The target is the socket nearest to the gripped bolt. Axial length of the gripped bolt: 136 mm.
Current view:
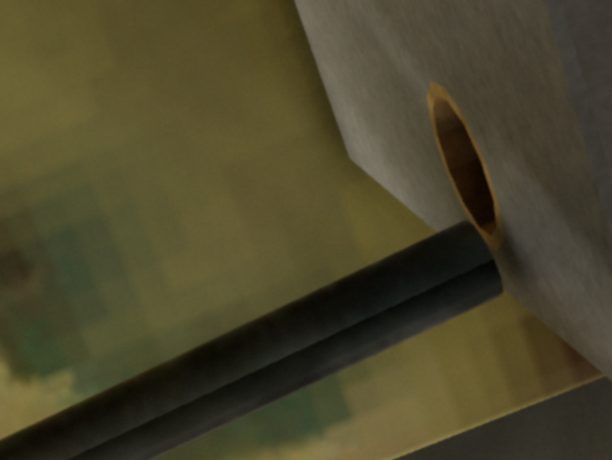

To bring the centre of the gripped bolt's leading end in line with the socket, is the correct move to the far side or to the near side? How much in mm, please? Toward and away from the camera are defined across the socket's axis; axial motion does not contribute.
Far side, 2 mm

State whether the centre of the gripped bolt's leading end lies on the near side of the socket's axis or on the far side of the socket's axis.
Near side

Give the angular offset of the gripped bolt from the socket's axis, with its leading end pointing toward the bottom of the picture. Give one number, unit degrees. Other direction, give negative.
-3

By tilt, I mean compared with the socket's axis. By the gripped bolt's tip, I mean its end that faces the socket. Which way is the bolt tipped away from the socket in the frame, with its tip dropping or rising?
rising

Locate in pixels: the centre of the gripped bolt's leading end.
(483, 257)

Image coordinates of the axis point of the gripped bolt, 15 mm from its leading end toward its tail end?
(284, 352)

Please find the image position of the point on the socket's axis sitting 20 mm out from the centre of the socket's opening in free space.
(199, 274)

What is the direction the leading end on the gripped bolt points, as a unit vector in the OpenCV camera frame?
[0.90, -0.43, -0.04]

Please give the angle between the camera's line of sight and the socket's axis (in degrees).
78°

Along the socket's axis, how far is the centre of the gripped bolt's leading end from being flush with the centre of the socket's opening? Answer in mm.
2 mm

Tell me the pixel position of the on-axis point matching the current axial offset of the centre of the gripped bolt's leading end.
(441, 175)

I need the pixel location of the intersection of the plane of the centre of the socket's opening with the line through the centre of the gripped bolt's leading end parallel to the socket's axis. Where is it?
(505, 248)
